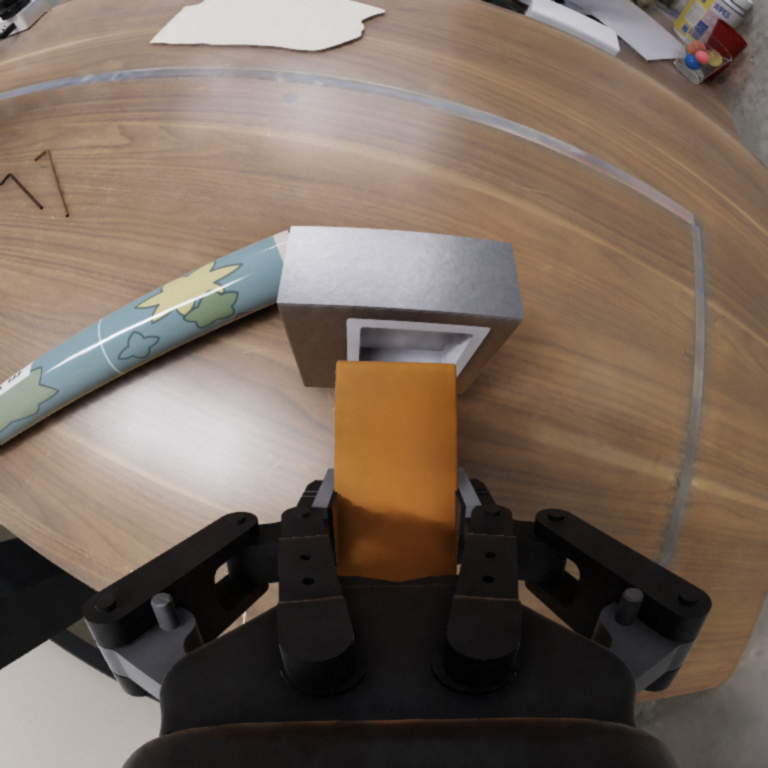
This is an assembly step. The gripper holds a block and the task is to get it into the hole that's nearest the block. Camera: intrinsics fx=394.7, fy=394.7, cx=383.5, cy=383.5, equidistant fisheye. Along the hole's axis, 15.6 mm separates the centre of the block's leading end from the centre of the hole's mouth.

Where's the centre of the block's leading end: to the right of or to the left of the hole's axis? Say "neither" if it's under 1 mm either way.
Left
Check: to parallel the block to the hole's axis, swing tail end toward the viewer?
Yes
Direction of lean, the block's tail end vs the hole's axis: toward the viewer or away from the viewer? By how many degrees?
Away, 10°
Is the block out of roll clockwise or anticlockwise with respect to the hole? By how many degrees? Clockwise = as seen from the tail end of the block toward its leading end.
Anticlockwise, 6°
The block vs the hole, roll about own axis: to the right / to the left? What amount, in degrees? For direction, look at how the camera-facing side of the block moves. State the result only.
Left, 6°
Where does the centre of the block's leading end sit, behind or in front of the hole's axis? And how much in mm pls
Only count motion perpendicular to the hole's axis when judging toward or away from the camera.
In front, 18.9 mm
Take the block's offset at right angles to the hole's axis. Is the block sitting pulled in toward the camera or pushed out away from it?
Pulled in toward the camera, 18.9 mm.
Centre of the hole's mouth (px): (408, 358)
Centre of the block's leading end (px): (395, 374)
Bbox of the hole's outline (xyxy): [358, 326, 474, 381]
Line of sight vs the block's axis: 79°
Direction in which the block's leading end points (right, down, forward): [0.03, -0.99, 0.17]
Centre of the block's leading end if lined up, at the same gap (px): (408, 389)
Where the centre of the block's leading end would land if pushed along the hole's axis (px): (396, 340)
